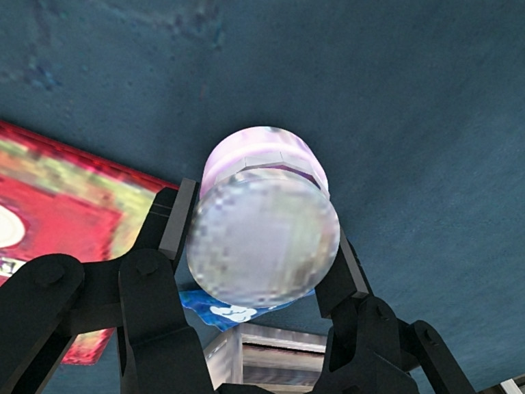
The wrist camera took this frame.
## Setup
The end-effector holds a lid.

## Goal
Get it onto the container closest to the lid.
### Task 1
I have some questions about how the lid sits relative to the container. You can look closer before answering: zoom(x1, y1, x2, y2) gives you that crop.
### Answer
zoom(150, 50, 410, 310)
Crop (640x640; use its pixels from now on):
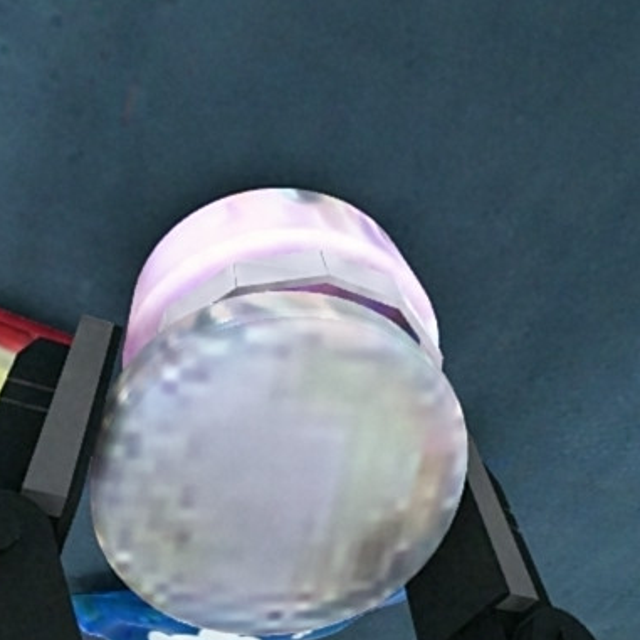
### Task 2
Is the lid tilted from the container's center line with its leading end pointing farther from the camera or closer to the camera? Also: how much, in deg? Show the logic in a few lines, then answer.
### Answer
If it were straight, the lid would be seen about 48° from end-on
It's seen about 34° from end-on
Its rear end leans 48 - 34 = 14° closer to the camera, so its leading end points farther from the camera
Answer: farther, 14 degrees
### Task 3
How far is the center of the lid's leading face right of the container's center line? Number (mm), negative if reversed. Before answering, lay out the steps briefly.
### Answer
Leading end at (277,461), container at (294,408)
Gap along the axis ≈ 9.4 mm
Pushed straight on, it lands at (271,422)
Its miss has a component of 25.5 px left
Scale that way ≈ 5.58 px/mm
Offset = 25.5 / 5.58 = 4.6 mm
Answer: -4.6
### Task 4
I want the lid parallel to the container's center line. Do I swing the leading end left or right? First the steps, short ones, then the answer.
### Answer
Leading end at (277,461)
10 mm back along its center line: (287,497)
If it were straight, that would be at (284,509)
The difference has a component of 4.9 px right
At about 6.45 px/mm, that's 4.9 / 6.45 = 0.8 mm
Its rear end leans asin(0.8 / 10) = 5° that way, so its leading end points left
Answer: right
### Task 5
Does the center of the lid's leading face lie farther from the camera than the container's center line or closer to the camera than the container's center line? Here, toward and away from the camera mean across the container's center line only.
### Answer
farther
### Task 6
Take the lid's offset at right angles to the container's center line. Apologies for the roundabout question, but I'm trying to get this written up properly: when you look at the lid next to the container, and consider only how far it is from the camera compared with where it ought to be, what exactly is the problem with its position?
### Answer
It's too far from the camera
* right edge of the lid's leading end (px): (448,423)
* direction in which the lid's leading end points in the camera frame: [-0.15, -0.40, 0.90]
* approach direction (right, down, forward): [-0.11, -0.62, 0.78]
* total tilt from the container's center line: 14 degrees
